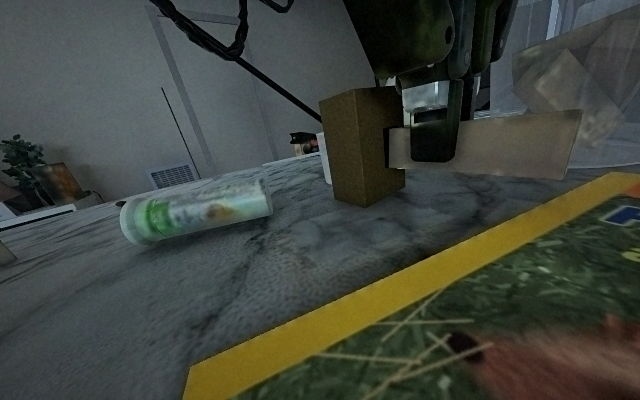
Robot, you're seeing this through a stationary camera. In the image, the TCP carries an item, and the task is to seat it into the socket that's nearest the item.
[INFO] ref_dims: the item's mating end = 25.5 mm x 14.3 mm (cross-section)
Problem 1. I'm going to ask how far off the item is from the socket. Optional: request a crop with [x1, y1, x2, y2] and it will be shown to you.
[300, 10, 640, 350]
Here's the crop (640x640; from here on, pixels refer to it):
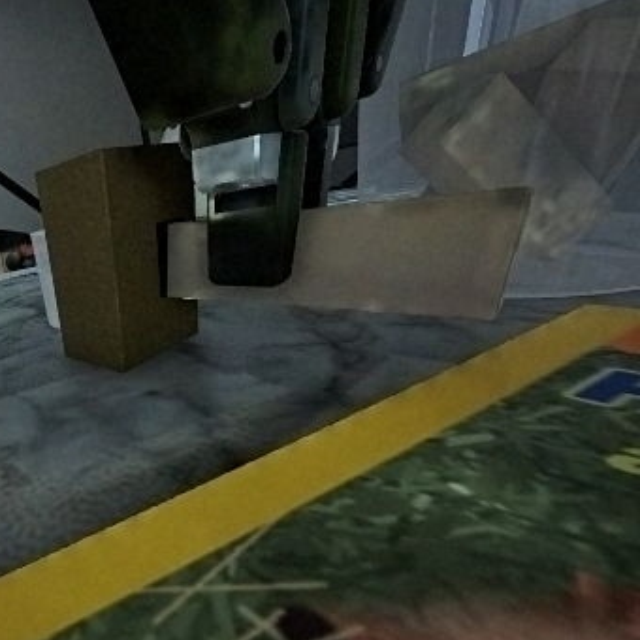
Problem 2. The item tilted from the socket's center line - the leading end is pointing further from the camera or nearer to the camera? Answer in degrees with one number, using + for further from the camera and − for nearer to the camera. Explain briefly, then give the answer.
If it were straight, the item would be seen about 56° from end-on
It's seen about 58° from end-on
Its tail end leans 58 - 56 = 2° further from the camera, so its leading end points nearer to the camera
=> -2
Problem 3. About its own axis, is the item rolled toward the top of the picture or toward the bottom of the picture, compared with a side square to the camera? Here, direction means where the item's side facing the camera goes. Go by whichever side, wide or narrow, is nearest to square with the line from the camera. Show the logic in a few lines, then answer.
Across its leading end, its midline runs from [176, 295] to [178, 222]
Square to the camera, that would run from [175, 295] to [180, 222]
So it's rolled about 5° toward the bottom of the picture
=> Down
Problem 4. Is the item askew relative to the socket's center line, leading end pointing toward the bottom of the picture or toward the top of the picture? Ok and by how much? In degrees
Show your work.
Leading end at [177, 260]
50 mm back along its center line: [354, 256]
If it were straight, that would be at [353, 255]
The difference has a component of 1.5 px toward the bottom of the picture
At about 4.16 px/mm, that's 1.5 / 4.16 = 0.4 mm
Its tail end leans asin(0.4 / 50) = 0° that way
=> 0 degrees
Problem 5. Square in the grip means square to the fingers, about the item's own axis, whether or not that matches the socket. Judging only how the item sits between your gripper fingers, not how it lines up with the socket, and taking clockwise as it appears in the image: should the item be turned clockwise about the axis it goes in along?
No
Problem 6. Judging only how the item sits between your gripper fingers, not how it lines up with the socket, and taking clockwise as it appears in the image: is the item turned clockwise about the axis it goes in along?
Yes
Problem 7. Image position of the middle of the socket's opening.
[171, 258]
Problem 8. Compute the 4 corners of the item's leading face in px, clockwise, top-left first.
[166, 223], [190, 221], [187, 292], [165, 298]
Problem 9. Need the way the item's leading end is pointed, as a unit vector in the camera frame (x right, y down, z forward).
[-0.60, -0.19, 0.77]
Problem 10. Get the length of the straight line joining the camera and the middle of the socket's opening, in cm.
14.5 cm
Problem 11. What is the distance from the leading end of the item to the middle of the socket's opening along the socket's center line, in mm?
1.5
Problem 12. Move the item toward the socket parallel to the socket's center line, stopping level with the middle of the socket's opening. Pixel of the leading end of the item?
[174, 260]
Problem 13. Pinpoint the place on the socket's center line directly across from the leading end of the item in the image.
[175, 258]
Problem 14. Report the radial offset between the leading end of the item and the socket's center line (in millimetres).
1.7
